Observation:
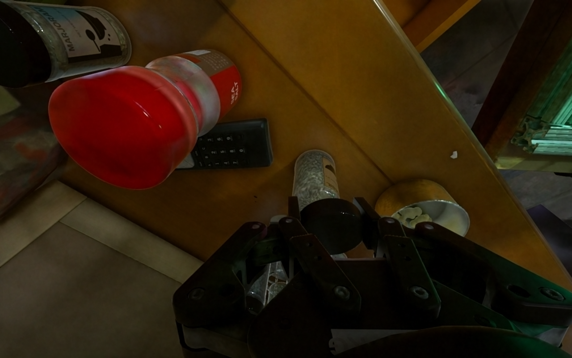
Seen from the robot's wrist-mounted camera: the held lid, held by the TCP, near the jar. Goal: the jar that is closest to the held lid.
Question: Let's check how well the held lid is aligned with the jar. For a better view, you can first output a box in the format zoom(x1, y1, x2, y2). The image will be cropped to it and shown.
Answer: zoom(250, 130, 390, 270)
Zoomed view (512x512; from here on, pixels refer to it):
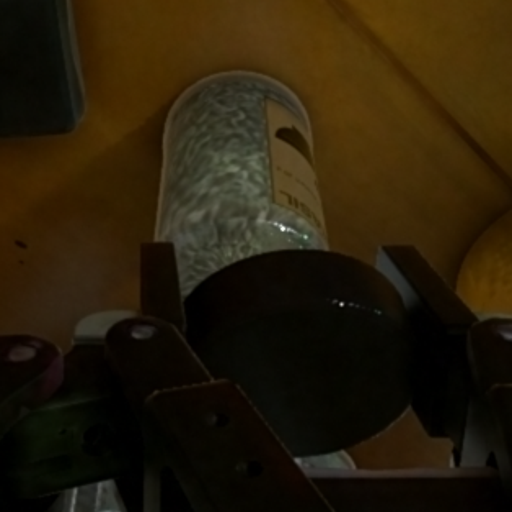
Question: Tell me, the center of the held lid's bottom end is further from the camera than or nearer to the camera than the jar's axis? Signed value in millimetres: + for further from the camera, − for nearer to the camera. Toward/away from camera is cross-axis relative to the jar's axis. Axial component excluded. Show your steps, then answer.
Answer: Leading end at (287,334), jar at (240,297)
Gap along the axis ≈ 27.5 mm
Pushed straight on, it lands at (279,243)
Its miss has a component of 52.3 px nearer to the camera
Scale that way ≈ 3.4 px/mm
Offset = 52.3 / 3.4 = 15.4 mm
Answer: -15.4
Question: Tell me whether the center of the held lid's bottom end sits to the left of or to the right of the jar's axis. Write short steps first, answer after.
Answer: Leading end at (287,334), jar at (240,297)
Gap along the axis ≈ 27.5 mm
Pushed straight on, it lands at (279,243)
Its miss has a component of 41.7 px to the right
Scale that way ≈ 4.47 px/mm
Offset = 41.7 / 4.47 = 9.3 mm
Answer: right
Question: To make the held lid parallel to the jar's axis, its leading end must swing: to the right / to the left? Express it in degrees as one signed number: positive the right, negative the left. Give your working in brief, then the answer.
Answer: Leading end at (287,334)
10 mm back along its center line: (295,376)
If it were straight, that would be at (291,373)
The difference has a component of 4.2 px to the right
At about 5.57 px/mm, that's 4.2 / 5.57 = 0.8 mm
Its rear end leans asin(0.8 / 10) = 5° that way, so its leading end points to the left
Answer: 5
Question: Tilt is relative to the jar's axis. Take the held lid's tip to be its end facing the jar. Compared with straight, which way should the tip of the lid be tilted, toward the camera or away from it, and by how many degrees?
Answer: Away from the camera, 4°
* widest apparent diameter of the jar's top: 190 px
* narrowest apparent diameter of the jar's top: 141 px
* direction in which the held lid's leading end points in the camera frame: [0.01, -0.61, 0.79]
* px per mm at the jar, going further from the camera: 3.2
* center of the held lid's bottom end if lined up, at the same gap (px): (243,390)
